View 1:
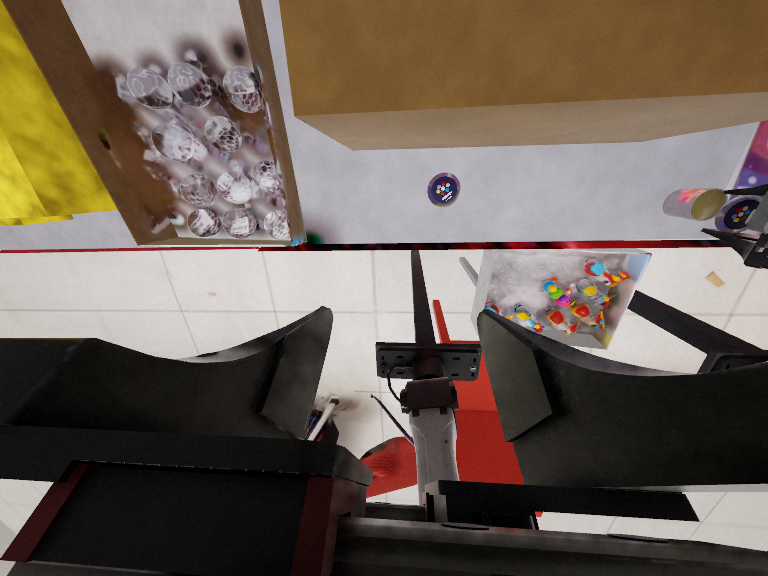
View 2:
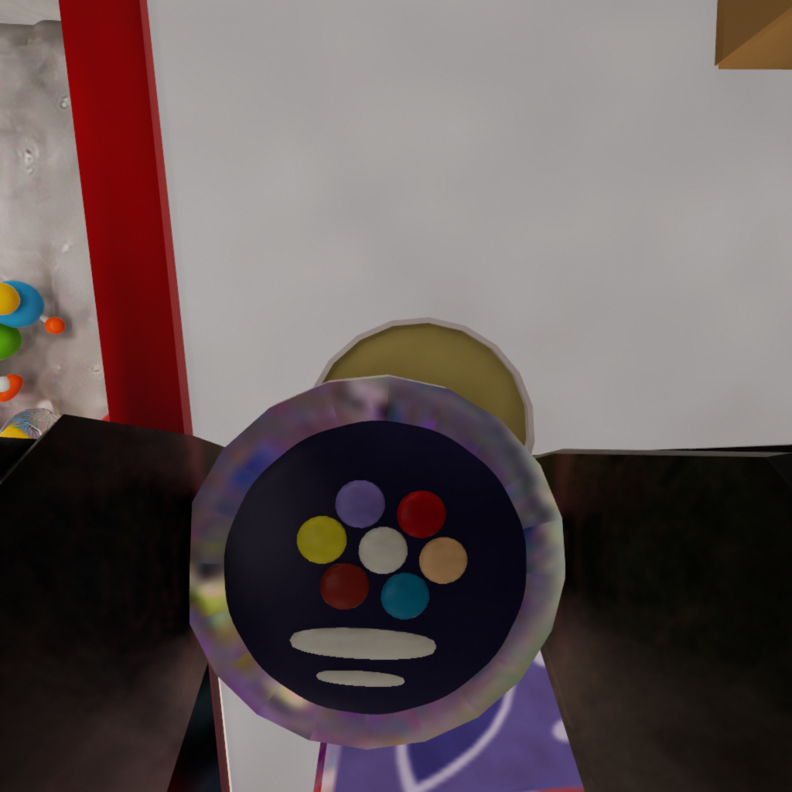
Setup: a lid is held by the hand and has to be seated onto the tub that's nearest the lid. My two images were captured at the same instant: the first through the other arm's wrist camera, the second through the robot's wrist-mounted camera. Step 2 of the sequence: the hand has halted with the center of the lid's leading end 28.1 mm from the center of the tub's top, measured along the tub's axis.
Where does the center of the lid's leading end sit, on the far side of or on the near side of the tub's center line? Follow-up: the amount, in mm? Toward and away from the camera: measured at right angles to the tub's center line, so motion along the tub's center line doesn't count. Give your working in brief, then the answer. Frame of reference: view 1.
View 1: leading end at x=737, y=214, tub at x=708, y=205
View 2: leading end at x=377, y=553, tub at x=420, y=435
Let g be the gap along the axis, d the offset away from view 1's camera, and s the offset downward in view 1
s ≈ 8.2 mm
In view 1 it looks 27.7 mm out along the axis: 0.72 g + 0.69 d - 0.01 s = 27.7
In view 2 it looks 11.2 mm out along the axis: 0.23 g + 0.83 d - 0.51 s = 11.2
Solving: g = 28.4 mm, d = 10.7 mm
=> far side, 10.7 mm
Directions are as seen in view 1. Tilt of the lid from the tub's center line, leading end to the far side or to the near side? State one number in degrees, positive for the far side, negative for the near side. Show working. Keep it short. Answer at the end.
If it were straight, the lid would be seen about 49° from end-on
It's seen about 47° from end-on
Its rear end leans 49 - 47 = 2° to the near side, so its leading end points to the far side
=> 2
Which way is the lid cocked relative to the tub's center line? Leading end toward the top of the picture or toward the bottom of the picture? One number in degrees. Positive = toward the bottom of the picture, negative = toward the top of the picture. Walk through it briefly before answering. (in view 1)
Leading end at x=737, y=214
10 mm back along its center line: x=746, y=215
If it were straight, that would be at x=746, y=215
The difference has a component of 0.0 px toward the bottom of the picture
At about 0.96 px/mm, that's 0.0 / 0.96 = 0.0 mm
Its rear end leans asin(0.0 / 10) = 0° that way
=> 0
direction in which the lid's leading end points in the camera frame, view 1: [0.12, -0.39, 0.91]
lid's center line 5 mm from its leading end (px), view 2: x=378, y=569
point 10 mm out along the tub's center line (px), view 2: x=426, y=447
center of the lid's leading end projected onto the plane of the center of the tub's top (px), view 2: x=373, y=488
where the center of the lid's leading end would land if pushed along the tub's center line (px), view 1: x=713, y=211
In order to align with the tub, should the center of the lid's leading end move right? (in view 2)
yes
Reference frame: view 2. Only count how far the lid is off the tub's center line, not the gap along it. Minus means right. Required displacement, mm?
-11.0 mm
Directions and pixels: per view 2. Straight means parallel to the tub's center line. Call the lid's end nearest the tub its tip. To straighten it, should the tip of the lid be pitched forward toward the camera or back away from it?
The tip should be pitched forward toward the camera.
